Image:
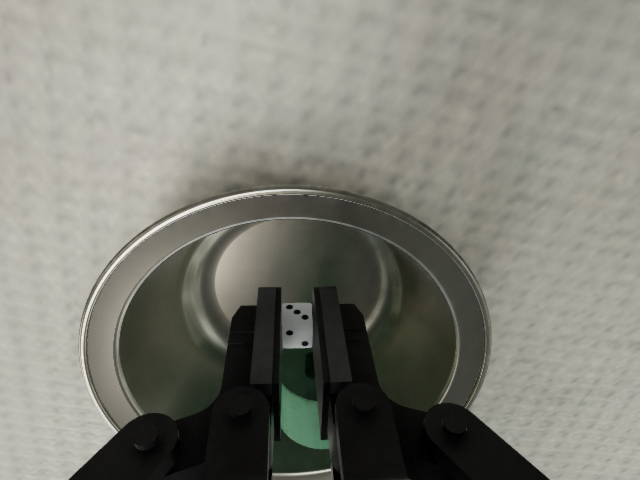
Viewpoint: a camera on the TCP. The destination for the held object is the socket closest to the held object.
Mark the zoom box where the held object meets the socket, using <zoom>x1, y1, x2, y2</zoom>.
<zoom>240, 280, 380, 420</zoom>
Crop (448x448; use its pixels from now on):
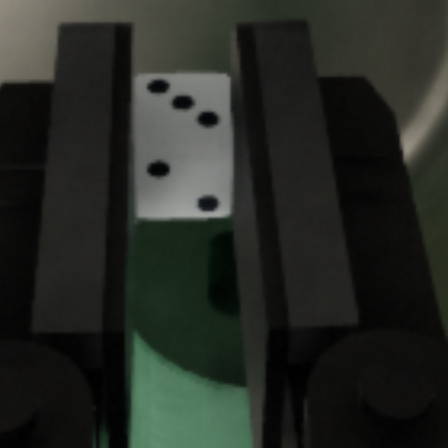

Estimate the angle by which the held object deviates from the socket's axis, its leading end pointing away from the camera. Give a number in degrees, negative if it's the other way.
5

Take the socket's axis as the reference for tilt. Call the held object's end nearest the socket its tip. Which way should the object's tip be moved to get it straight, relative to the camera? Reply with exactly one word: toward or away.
toward

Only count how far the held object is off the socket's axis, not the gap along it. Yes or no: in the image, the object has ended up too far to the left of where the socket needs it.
Yes

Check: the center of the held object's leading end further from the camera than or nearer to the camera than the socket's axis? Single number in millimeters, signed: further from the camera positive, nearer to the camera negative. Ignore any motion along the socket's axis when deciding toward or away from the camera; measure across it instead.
-2.8

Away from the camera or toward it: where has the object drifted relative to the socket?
Toward it

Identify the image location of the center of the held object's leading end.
(182,186)

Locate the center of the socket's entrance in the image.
(266,271)

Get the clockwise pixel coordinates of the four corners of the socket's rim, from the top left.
(206,231), (319,229), (329,313), (209,316)

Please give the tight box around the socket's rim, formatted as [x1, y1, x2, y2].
[206, 229, 329, 316]

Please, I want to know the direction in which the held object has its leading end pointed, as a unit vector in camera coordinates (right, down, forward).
[-0.03, 0.83, 0.55]

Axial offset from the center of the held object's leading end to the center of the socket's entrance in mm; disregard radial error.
14.1 mm

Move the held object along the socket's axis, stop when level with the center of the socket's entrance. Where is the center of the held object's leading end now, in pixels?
(182,289)
